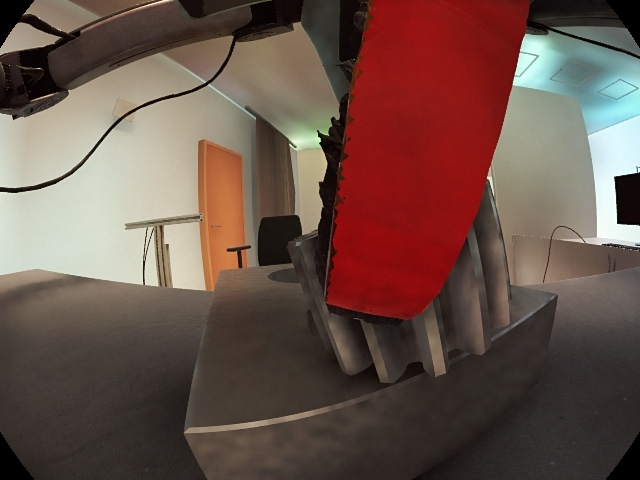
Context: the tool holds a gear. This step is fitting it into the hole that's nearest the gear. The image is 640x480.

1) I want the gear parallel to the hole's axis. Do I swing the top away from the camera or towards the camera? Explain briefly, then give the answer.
Leading end at [418, 318]
10 mm back along its center line: [407, 277]
If it were straight, that would be at [419, 274]
The difference has a component of 1.0 px towards the camera
At about 1.08 px/mm, that's 1.0 / 1.08 = 0.9 mm
Its top leans asin(0.9 / 10) = 5° that way, so its leading end points away from the camera
Answer: away

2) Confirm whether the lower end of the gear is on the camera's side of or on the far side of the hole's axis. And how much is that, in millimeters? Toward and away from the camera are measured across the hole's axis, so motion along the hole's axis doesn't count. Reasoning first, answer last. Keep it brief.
Leading end at [418, 318], hole at [380, 313]
Gap along the axis ≈ 6.1 mm
Pushed straight in, it lands at [416, 342]
Its miss has a component of 28.7 px towards the camera
Scale that way ≈ 1.49 px/mm
Offset = 28.7 / 1.49 = 19.3 mm
Answer: 19.3 mm to the camera's side

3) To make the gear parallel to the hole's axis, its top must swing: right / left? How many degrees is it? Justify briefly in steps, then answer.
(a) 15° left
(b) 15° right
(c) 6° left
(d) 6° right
Leading end at [418, 318]
10 mm back along its center line: [407, 277]
If it were straight, that would be at [419, 274]
The difference has a component of 11.9 px left
At about 4.62 px/mm, that's 11.9 / 4.62 = 2.6 mm
Its top leans asin(2.6 / 10) = 15° that way, so its leading end points right
Answer: b
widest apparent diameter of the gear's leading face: 190 px
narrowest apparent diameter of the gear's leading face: 96 px
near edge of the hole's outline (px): [373, 350]
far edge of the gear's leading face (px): [411, 285]
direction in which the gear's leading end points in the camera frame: [0.33, 0.94, 0.08]
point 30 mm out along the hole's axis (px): [378, 212]
